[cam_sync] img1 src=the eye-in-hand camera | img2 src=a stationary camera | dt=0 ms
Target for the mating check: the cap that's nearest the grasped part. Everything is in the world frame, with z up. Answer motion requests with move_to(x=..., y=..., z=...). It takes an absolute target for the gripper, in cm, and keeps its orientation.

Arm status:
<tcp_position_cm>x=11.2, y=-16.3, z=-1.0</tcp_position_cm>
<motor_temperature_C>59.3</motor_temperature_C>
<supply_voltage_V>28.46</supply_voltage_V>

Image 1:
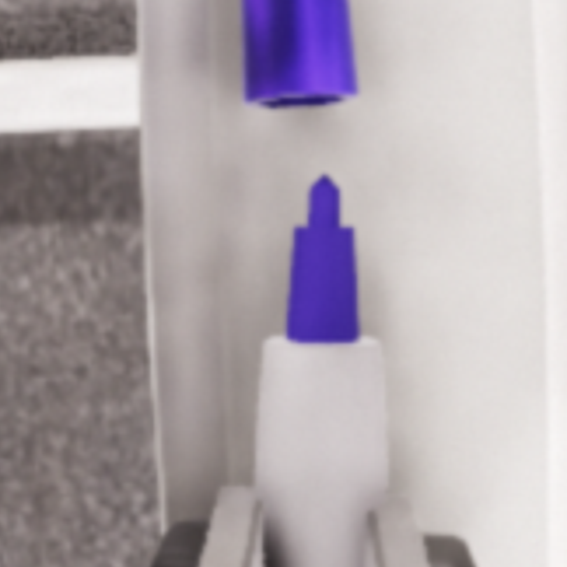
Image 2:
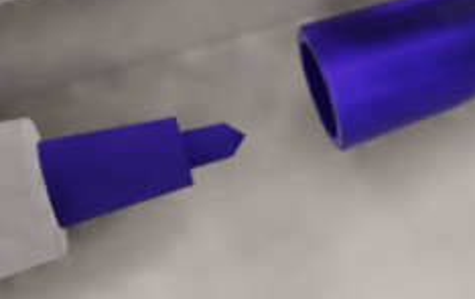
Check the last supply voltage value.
28.46 V

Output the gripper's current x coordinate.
11.2 cm
